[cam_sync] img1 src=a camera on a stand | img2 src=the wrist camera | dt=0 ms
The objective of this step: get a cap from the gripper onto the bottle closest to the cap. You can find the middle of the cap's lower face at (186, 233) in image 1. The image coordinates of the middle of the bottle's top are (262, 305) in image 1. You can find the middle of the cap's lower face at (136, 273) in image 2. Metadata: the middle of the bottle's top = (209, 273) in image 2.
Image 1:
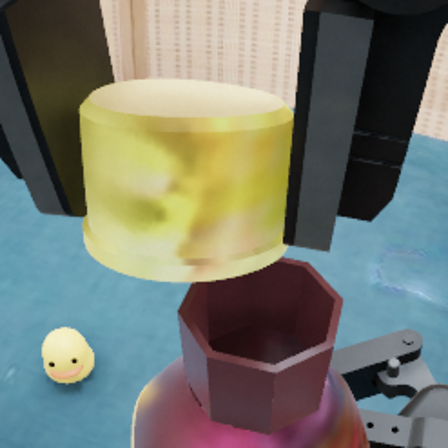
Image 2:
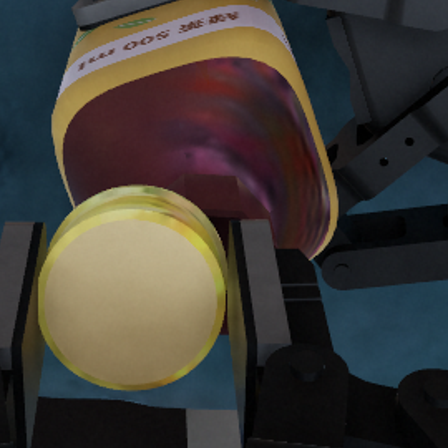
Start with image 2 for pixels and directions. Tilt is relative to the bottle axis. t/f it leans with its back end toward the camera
true

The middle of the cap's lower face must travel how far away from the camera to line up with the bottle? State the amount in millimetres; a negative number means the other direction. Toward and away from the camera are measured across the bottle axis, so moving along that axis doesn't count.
4.7

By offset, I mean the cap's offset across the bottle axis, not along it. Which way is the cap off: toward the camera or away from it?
Toward the camera, 4.7 mm.

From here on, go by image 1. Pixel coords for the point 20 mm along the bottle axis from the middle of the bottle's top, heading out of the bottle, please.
(268, 204)

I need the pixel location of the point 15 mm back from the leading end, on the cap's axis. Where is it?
(188, 144)

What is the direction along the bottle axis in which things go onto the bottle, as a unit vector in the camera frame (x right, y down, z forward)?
[-0.07, 0.66, 0.75]

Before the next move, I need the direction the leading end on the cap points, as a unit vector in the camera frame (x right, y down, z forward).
[-0.10, 0.80, 0.59]

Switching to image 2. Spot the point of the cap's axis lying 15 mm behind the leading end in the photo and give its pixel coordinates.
(134, 291)

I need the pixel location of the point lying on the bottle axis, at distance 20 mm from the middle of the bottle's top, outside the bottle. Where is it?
(214, 320)

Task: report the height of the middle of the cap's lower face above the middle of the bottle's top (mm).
9.2 mm

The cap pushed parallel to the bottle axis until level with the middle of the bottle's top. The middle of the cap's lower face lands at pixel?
(137, 252)

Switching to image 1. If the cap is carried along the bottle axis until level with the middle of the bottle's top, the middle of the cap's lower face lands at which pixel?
(189, 275)
